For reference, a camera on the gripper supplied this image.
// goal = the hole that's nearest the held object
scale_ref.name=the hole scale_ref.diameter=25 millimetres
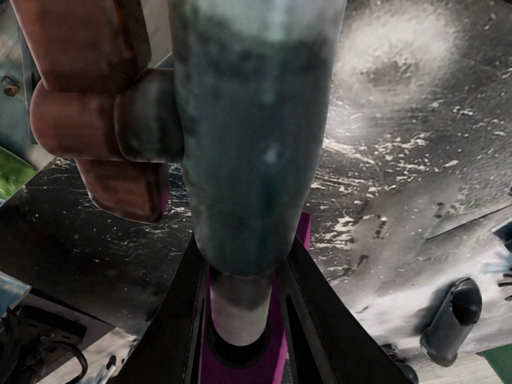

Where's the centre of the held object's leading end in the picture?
[239, 311]
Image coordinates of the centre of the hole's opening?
[237, 326]
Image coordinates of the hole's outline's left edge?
[210, 333]
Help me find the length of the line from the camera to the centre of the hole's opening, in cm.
15.4 cm
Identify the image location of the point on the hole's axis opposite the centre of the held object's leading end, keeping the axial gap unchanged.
[233, 300]
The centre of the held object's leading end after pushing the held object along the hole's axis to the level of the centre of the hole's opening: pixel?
[243, 337]
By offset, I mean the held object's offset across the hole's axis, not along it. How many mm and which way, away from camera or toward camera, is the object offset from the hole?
4.2 mm toward the camera.
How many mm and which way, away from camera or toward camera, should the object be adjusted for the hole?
4.2 mm away from the camera.
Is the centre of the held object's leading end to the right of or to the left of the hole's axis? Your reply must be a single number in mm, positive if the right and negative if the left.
1.6
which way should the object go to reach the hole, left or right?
left
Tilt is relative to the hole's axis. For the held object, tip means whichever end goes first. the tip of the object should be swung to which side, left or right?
right
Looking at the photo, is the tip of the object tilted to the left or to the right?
To the left.
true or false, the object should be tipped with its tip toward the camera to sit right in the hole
true
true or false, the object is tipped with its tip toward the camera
false
